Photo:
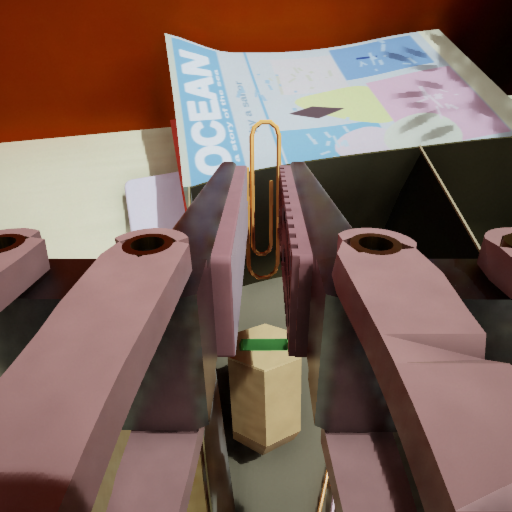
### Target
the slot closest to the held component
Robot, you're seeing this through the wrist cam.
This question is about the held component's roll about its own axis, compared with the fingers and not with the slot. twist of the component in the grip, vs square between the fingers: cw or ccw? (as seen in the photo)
ccw
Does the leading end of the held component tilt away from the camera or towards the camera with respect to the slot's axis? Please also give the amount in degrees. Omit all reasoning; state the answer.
1.2 degrees towards
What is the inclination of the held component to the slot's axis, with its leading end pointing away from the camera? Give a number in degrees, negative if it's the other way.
-1.2
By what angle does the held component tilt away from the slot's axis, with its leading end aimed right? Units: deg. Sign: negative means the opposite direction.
-1.3
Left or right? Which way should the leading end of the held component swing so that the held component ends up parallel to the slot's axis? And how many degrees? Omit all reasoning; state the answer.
1.3 degrees right
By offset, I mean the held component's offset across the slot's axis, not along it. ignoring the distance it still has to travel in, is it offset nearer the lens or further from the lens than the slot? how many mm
further from the lens, 3.2 mm
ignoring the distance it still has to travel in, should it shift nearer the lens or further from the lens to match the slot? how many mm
nearer the lens, 3.2 mm
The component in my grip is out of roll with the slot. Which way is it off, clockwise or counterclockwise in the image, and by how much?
Counterclockwise, by 12.2°.
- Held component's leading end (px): [263, 279]
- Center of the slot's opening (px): [264, 344]
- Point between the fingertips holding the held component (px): [263, 200]
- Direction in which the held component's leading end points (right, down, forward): [0.01, 0.94, 0.34]
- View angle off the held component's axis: 66.4 degrees
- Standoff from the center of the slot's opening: 22.0 mm
